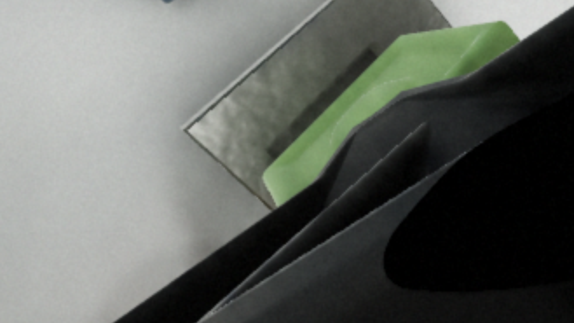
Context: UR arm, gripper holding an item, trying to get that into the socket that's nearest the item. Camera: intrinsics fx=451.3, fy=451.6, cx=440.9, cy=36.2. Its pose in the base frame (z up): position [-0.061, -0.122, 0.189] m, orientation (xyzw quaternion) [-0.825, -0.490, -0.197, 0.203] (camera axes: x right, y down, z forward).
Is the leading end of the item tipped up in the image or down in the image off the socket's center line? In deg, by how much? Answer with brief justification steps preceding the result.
Leading end at (398, 161)
10 mm back along its center line: (412, 168)
If it were straight, that would be at (414, 164)
The difference has a component of 4.1 px down in the image
At about 3.77 px/mm, that's 4.1 / 3.77 = 1.1 mm
Its back end leans asin(1.1 / 10) = 6° that way, so its leading end points up in the image
Final answer: Up, 6 deg

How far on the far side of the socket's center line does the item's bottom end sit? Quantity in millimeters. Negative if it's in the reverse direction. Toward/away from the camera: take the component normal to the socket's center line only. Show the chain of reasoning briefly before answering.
Leading end at (398, 161), socket at (374, 141)
Gap along the axis ≈ 37.4 mm
Pushed straight in, it lands at (353, 152)
Its miss has a component of 19.1 px closer to the camera
Scale that way ≈ 2.51 px/mm
Offset = 19.1 / 2.51 = 7.6 mm
Final answer: -7.6

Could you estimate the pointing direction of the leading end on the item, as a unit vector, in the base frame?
[-0.05, 0.11, -0.99]

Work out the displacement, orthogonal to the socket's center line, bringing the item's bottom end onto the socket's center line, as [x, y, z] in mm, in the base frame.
[1.5, 8.9, 0.0]

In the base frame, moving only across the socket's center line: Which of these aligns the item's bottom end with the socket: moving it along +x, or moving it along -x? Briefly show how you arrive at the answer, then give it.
Move down in the image ≈ -4.9 mm, along [0.74, -0.67, 0.00]
Move farther from the camera ≈ 7.6 mm, along [0.67, 0.74, 0.00]
x: -4.9 × 0.74 + 7.6 × 0.67 = 1.5 mm
Final answer: +x

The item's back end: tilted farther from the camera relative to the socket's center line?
No

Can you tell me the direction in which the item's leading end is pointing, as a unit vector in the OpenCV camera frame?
[-0.46, 0.05, 0.88]

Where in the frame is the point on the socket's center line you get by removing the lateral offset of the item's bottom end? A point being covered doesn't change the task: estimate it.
(423, 148)

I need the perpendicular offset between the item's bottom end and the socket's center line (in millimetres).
9.0 mm
